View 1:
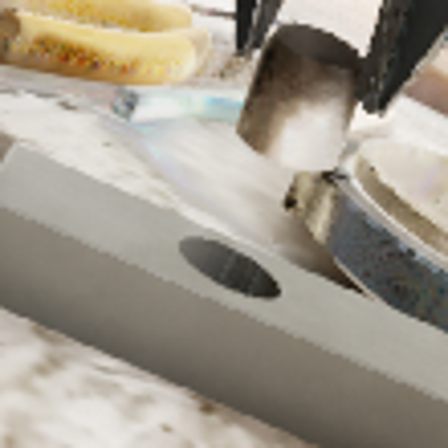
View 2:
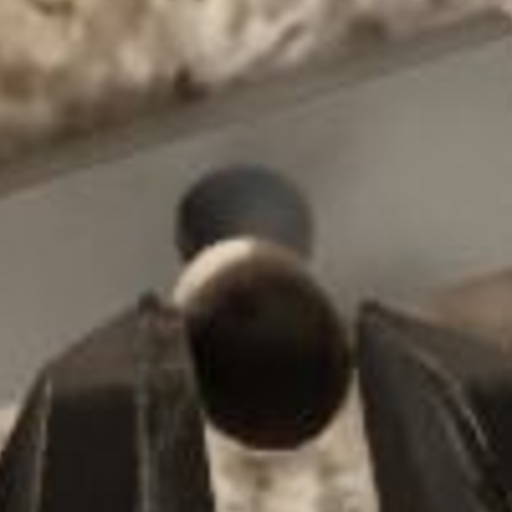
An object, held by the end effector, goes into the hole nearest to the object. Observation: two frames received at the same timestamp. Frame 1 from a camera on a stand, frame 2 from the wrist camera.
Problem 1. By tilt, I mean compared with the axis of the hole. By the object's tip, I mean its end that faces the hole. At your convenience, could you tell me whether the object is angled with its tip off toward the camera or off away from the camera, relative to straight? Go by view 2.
Away
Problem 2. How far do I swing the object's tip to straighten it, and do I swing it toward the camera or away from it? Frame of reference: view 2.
10°, toward the camera
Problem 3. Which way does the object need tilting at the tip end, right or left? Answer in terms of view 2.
Right
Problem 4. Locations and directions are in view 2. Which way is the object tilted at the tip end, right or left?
Left
